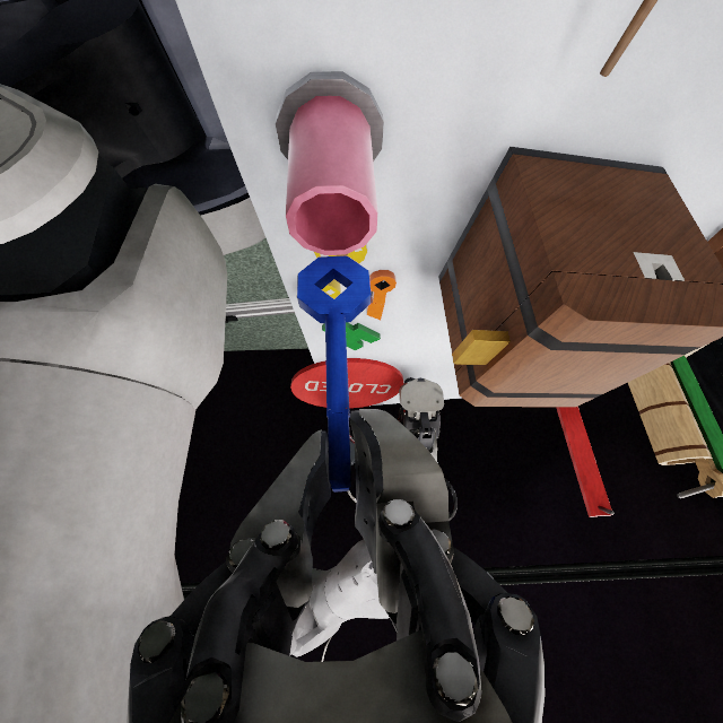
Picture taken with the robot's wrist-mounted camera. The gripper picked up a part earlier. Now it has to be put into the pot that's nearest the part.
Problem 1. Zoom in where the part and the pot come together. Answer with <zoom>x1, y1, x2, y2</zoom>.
<zoom>140, 90, 530, 480</zoom>
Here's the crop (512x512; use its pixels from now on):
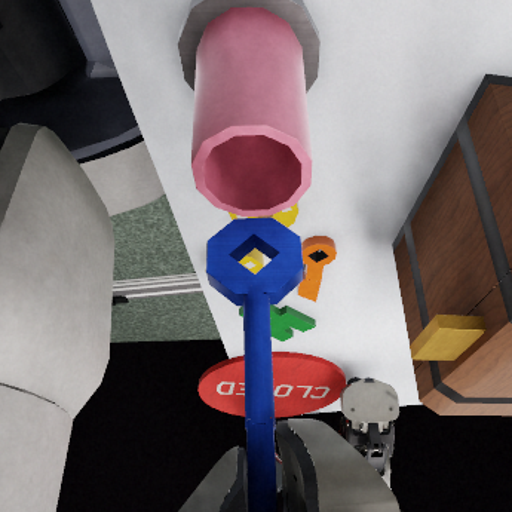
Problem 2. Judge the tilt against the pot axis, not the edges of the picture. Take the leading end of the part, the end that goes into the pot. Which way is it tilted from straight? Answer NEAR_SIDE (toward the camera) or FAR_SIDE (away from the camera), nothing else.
FAR_SIDE
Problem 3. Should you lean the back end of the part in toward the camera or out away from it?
away
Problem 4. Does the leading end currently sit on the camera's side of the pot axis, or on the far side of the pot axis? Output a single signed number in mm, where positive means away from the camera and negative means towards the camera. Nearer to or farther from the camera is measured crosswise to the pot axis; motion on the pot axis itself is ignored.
4.0
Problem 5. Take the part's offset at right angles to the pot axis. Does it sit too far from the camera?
Yes.
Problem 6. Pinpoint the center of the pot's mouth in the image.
[252, 176]
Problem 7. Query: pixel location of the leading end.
[253, 224]
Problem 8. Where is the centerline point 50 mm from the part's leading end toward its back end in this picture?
[257, 339]
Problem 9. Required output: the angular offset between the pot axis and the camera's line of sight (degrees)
44.1 degrees
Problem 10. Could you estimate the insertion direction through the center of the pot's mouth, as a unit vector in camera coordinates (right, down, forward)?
[-0.05, -0.90, 0.43]
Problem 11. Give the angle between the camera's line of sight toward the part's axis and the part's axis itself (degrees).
47.3 degrees
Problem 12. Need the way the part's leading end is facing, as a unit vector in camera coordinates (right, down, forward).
[-0.06, -0.88, 0.46]
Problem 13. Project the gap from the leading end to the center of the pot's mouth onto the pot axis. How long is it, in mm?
20.9 mm
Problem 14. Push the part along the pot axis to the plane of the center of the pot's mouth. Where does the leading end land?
[252, 183]
